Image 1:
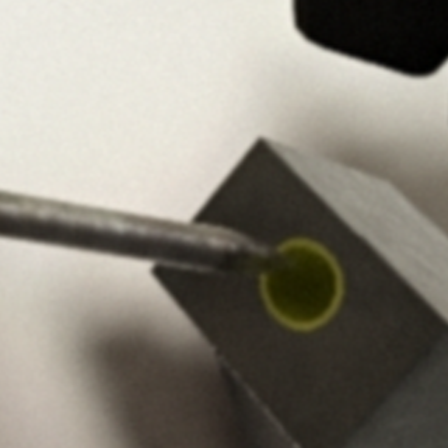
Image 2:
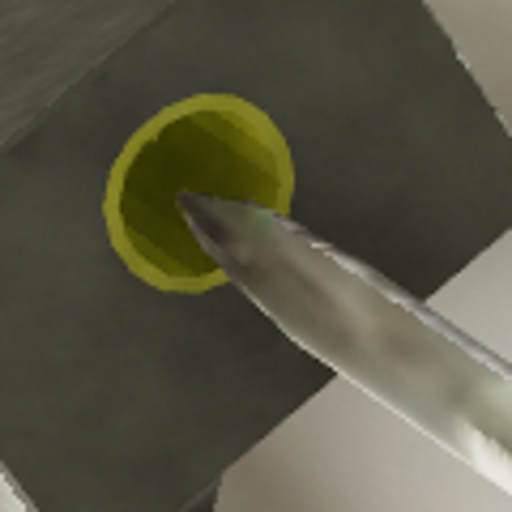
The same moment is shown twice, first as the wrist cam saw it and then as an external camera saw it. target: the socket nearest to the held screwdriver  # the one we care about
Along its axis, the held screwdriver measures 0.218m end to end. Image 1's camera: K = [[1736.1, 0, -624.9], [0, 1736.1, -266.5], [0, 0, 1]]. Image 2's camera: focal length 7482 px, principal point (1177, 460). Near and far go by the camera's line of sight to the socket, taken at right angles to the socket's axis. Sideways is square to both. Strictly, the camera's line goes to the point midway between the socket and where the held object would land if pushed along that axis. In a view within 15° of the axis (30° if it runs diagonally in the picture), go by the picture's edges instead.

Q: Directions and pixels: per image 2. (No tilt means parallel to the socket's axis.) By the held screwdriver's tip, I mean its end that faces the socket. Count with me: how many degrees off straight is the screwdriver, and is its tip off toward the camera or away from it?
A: 5.8 degrees, toward the camera.
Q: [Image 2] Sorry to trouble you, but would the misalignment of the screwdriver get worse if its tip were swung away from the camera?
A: No
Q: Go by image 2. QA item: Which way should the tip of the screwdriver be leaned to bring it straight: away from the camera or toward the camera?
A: The tip should be leaned 5.8° away from the camera.
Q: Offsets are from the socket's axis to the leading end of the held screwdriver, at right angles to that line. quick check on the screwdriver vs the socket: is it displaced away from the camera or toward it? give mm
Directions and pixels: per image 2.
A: toward the camera, 2.2 mm
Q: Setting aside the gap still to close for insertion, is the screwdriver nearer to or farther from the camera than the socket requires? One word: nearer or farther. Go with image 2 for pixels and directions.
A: nearer
